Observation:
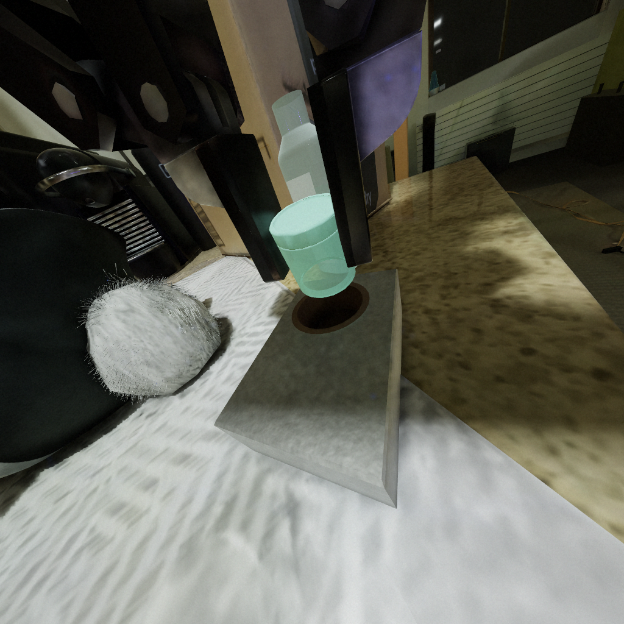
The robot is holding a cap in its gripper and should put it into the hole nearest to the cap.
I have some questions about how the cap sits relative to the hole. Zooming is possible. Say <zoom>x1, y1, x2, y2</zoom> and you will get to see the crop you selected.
<zoom>220, 190, 410, 380</zoom>
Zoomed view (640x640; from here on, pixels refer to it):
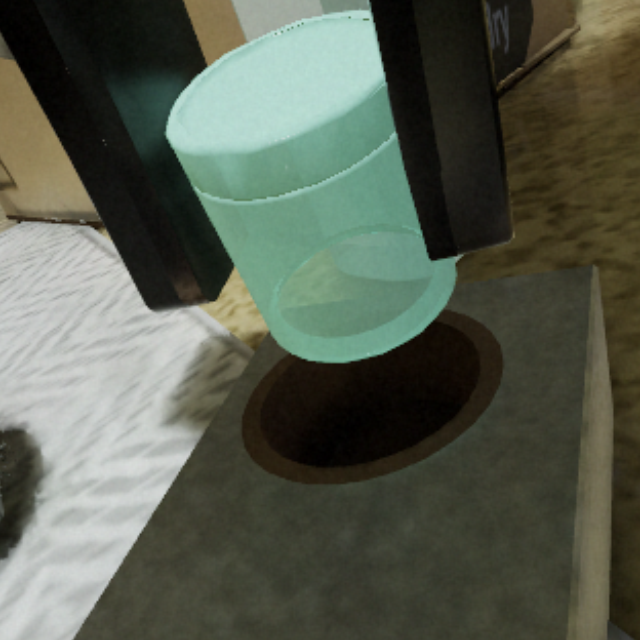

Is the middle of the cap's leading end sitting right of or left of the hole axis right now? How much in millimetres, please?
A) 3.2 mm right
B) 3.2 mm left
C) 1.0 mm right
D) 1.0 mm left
A

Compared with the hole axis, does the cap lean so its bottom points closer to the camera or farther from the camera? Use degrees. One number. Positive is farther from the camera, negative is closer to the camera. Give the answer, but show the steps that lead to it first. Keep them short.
If it were straight, the cap would be seen about 63° from end-on
It's seen about 51° from end-on
Its top leans 63 - 51 = 12° closer to the camera, so its bottom points farther from the camera
=> 12

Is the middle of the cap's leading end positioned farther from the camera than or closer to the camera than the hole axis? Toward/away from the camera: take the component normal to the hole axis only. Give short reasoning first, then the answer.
Bottom at x=358, y=290, hole at x=365, y=384
Gap along the axis ≈ 11.3 mm
Pushed straight in, it lands at x=385, y=367
Its miss has a component of 9.1 px farther from the camera
Scale that way ≈ 4.51 px/mm
Offset = 9.1 / 4.51 = 2.0 mm
=> Farther
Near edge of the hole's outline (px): x=389, y=456
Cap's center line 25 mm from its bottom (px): x=281, y=80
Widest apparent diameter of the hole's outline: 231 px
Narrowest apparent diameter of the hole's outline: 131 px
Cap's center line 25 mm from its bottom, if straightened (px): x=277, y=64
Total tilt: 12 degrees
